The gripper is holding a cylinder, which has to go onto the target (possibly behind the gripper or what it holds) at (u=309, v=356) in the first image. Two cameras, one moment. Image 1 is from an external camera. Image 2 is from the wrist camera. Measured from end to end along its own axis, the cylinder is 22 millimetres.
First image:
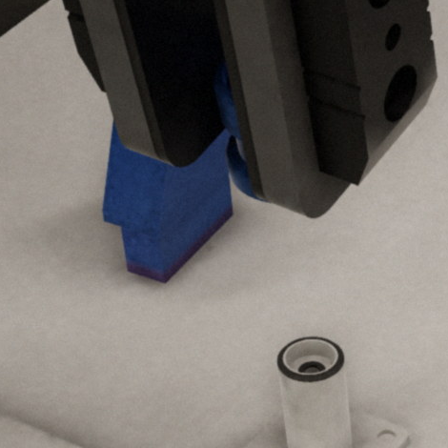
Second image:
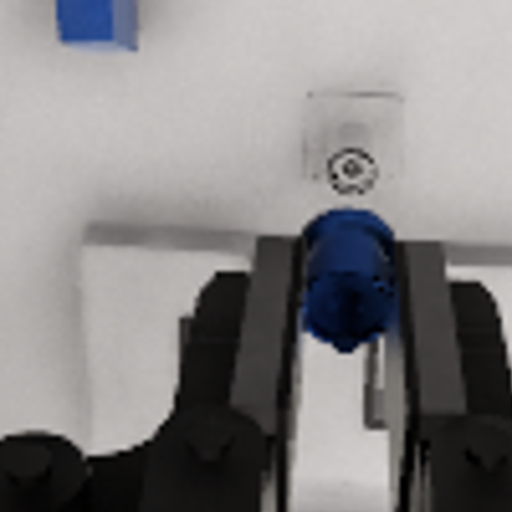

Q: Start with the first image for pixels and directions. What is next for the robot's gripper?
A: Swing the cylinder's rear end 5° to the right and 9° further from the camera, pivoting on its leading end. Then guide it straight on.
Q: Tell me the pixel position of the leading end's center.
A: (291, 163)
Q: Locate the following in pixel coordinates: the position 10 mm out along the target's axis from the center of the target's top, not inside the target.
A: (303, 294)
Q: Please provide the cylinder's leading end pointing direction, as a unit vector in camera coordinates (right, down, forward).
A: [0.11, 0.67, 0.74]
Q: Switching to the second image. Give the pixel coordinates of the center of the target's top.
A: (351, 173)
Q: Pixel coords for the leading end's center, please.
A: (346, 246)
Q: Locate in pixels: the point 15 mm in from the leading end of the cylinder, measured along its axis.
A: (345, 310)
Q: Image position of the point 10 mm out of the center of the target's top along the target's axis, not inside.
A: (349, 195)
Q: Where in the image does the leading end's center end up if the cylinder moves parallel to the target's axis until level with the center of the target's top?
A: (351, 173)
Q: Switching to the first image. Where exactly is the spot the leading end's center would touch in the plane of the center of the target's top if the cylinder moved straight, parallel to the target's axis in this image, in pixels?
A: (309, 357)
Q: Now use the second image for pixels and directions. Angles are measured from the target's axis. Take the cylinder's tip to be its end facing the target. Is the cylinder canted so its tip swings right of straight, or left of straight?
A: Left
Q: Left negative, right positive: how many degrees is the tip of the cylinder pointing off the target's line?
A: -2°
